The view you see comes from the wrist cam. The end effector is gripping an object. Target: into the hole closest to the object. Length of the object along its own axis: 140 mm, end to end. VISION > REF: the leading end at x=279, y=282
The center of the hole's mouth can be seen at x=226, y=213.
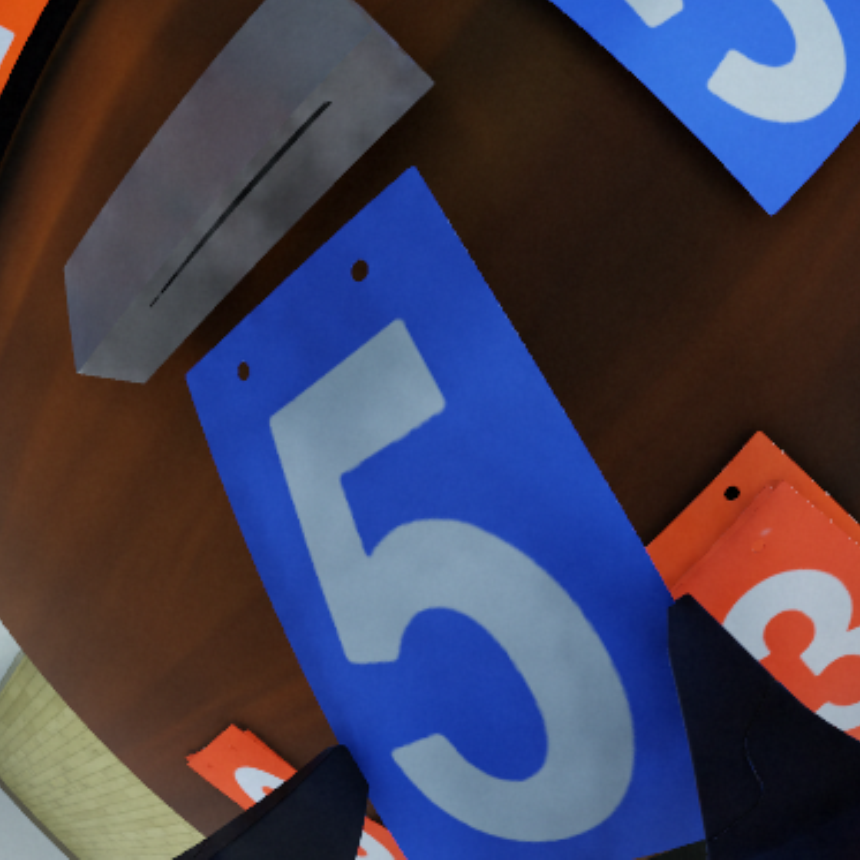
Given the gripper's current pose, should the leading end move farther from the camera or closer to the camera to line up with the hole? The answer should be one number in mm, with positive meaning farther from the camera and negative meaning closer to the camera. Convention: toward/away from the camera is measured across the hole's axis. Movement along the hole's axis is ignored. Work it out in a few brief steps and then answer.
Leading end at x=279, y=282, hole at x=226, y=213
Gap along the axis ≈ 29.8 mm
Pushed straight in, it lands at x=243, y=194
Its miss has a component of 11.7 px closer to the camera
Scale that way ≈ 2.74 px/mm
Offset = 11.7 / 2.74 = 4.3 mm
Answer: 4.3

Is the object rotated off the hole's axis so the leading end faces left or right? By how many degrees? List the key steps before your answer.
Leading end at x=279, y=282
50 mm back along its center line: x=378, y=489
If it were straight, that would be at x=369, y=489
The difference has a component of 8.1 px right
At about 5.46 px/mm, that's 8.1 / 5.46 = 1.5 mm
Its tail end leans asin(1.5 / 50) = 2° that way, so its leading end points left
Answer: 2° left

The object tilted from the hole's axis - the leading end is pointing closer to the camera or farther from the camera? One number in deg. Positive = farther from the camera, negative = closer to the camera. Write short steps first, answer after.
Leading end at x=279, y=282
50 mm back along its center line: x=378, y=489
If it were straight, that would be at x=369, y=489
The difference has a component of 3.8 px farther from the camera
At about 1.21 px/mm, that's 3.8 / 1.21 = 3.1 mm
Its tail end leans asin(3.1 / 50) = 4° that way, so its leading end points closer to the camera
Answer: -4

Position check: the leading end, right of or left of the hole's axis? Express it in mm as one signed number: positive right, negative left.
5.6
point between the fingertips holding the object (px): x=501, y=712
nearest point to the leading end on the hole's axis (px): x=259, y=301
